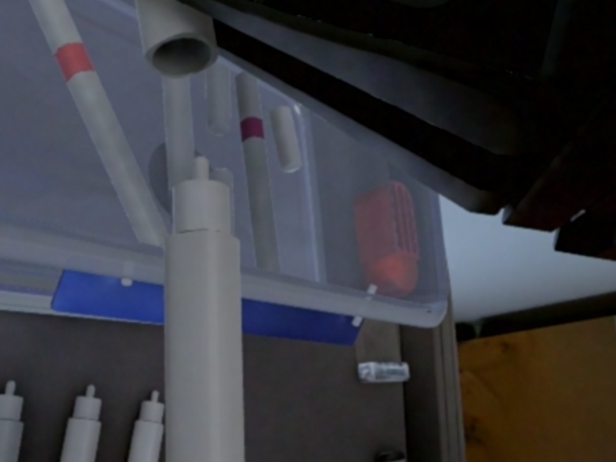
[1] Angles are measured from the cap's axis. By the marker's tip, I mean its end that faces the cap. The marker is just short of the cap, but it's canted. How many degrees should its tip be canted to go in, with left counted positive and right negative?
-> +8°

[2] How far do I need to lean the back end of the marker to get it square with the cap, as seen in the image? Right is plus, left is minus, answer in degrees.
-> 8°

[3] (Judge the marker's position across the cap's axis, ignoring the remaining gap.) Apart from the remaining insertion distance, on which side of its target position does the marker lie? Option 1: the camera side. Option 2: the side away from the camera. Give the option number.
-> 2
